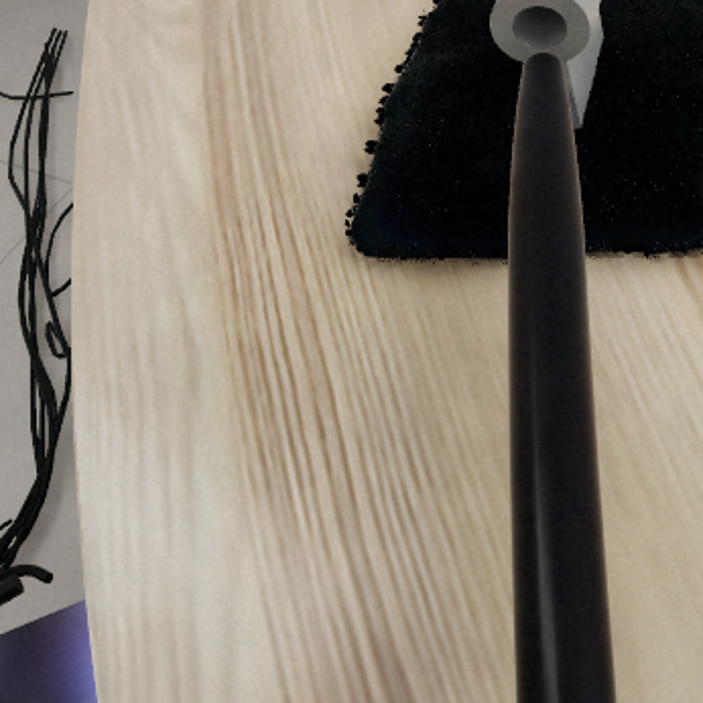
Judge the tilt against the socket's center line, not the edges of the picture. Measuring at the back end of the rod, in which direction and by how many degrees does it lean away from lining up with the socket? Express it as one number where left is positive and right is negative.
-9°
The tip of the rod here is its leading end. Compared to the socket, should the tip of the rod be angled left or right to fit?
Right.
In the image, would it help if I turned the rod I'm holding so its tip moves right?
Yes
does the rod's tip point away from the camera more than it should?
yes
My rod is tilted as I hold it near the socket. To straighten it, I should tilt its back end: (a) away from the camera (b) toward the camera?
a
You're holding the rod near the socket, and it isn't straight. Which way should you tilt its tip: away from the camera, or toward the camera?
toward
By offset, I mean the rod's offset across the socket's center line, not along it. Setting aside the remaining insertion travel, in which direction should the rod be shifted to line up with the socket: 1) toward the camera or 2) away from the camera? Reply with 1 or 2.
1
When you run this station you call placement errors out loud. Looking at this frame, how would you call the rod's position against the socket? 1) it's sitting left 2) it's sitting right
2
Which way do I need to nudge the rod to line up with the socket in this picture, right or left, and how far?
Left, 2.6 mm
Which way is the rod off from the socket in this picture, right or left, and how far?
Right, 2.6 mm
